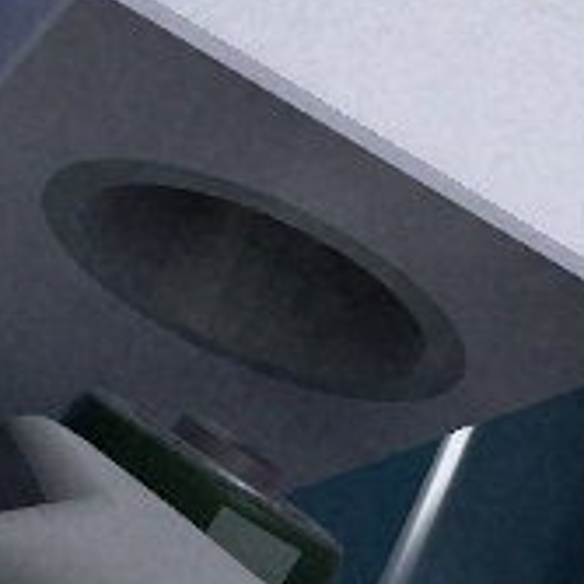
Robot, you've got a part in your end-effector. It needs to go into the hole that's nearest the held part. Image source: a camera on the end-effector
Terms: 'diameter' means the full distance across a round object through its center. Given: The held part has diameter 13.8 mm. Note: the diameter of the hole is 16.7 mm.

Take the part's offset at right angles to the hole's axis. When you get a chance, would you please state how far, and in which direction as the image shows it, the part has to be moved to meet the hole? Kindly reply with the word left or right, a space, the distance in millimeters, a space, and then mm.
left 2.0 mm
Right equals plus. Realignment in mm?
-2.0 mm
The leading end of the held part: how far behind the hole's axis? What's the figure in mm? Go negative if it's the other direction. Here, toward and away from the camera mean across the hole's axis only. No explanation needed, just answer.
0.4
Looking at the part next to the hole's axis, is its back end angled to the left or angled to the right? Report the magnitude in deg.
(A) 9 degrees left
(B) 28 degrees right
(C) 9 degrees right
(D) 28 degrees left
A
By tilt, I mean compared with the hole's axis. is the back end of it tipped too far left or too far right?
left
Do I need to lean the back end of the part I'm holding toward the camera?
Yes.
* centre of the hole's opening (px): (252, 288)
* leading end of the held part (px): (236, 438)
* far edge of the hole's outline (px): (228, 347)
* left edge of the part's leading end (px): (114, 359)
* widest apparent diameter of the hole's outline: 375 px
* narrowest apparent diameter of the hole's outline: 136 px
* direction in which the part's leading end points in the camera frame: [0.54, -0.84, -0.01]
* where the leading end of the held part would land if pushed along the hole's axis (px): (292, 310)
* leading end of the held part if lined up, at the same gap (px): (194, 417)
